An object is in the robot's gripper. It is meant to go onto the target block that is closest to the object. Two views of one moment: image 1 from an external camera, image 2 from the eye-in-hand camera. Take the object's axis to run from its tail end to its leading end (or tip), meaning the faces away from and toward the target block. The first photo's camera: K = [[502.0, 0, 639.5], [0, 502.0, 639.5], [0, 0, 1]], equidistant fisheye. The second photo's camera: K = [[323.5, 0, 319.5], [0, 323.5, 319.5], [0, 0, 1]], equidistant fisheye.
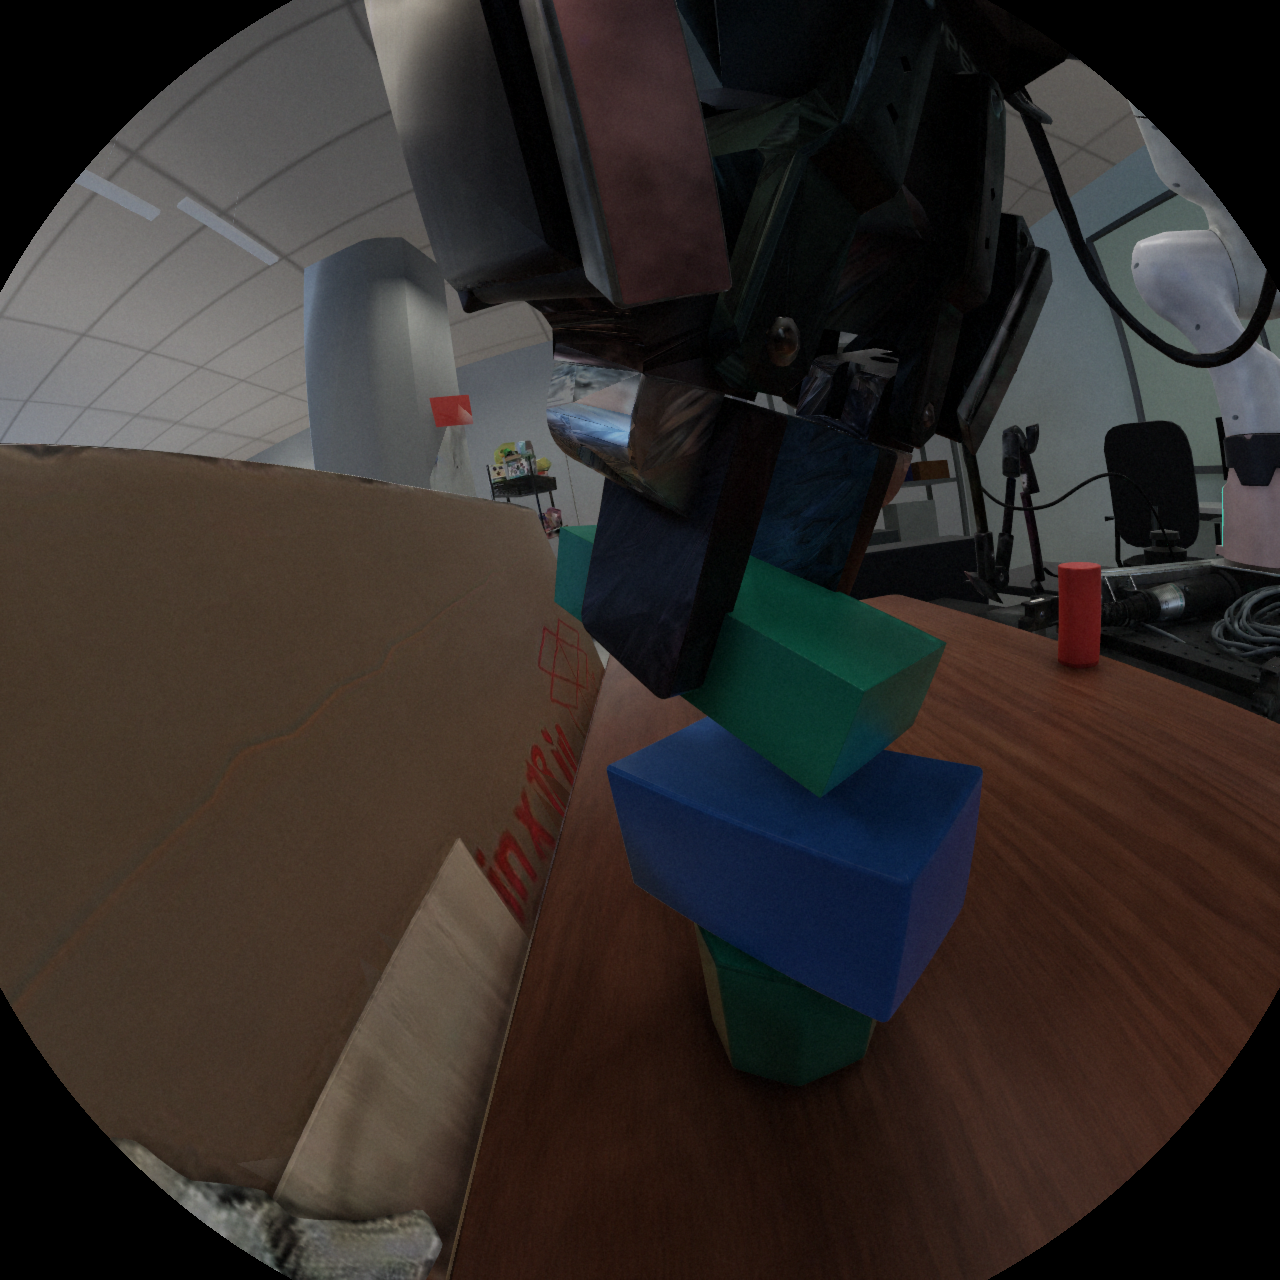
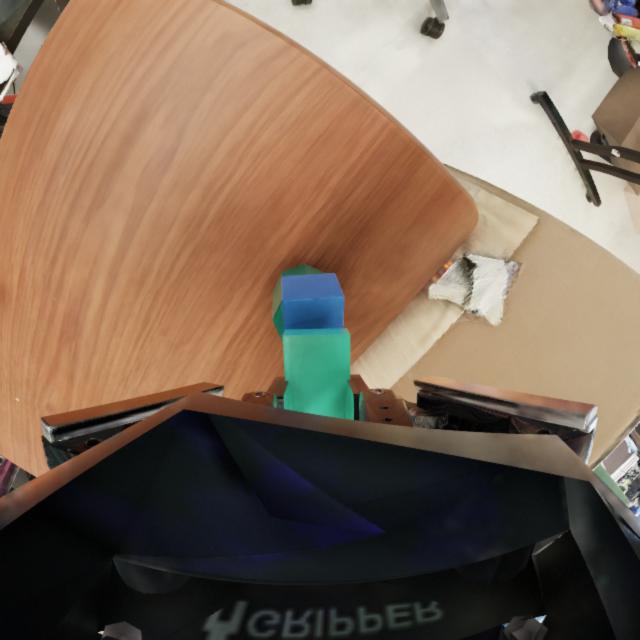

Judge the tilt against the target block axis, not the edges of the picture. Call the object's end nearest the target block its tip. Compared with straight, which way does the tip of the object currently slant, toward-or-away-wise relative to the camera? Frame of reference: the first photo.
Away from the camera

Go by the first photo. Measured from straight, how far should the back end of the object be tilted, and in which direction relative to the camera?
11.4°, away from the camera

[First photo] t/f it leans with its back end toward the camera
true

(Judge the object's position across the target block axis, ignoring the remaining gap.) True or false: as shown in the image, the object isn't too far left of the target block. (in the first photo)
False

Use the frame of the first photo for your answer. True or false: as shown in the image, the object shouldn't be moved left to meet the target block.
True

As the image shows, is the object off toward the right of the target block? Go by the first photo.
No

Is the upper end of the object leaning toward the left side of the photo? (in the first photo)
No

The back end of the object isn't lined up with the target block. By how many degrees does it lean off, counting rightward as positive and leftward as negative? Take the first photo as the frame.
+20.1°

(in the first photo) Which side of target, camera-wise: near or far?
Far.

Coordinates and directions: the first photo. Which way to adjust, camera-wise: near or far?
Near.

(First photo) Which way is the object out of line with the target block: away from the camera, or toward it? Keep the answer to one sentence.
It is out of line away from the camera.
